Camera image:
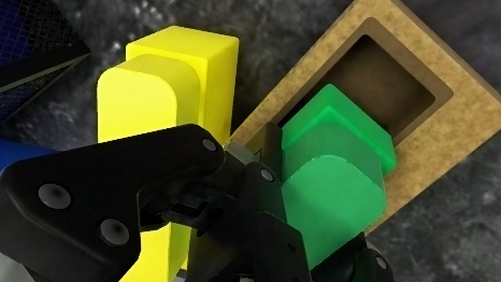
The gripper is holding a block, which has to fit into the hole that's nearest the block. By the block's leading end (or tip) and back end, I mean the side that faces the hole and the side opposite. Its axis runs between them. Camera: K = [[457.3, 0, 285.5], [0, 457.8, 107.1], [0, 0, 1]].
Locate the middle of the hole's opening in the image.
(336, 128)

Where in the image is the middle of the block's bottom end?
(301, 163)

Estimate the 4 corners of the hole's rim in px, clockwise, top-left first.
(365, 32), (437, 99), (312, 209), (248, 154)

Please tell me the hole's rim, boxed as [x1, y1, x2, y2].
[248, 32, 437, 209]

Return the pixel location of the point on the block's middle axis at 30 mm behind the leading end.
(295, 214)

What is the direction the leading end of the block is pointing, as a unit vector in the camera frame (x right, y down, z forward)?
[0.10, -0.44, 0.89]

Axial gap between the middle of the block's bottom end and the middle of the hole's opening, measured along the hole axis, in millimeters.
4 mm

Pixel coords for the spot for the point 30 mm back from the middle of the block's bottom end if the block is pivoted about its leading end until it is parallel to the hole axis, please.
(285, 206)

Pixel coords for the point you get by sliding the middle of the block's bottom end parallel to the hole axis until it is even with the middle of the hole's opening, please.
(303, 159)

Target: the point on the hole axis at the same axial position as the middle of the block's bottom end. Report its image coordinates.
(335, 132)

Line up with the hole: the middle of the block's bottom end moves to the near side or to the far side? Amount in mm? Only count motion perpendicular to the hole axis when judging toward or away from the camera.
Near side, 17 mm

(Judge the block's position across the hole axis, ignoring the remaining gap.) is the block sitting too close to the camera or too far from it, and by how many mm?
too far from the camera, 17 mm

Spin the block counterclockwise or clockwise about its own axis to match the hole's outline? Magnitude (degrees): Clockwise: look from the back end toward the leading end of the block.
Counterclockwise, 2°

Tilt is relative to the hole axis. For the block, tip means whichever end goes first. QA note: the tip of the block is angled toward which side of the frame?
Left

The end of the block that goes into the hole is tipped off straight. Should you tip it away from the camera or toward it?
away

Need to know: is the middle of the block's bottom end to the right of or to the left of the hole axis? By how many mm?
Left, 8 mm

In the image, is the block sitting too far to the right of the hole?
No
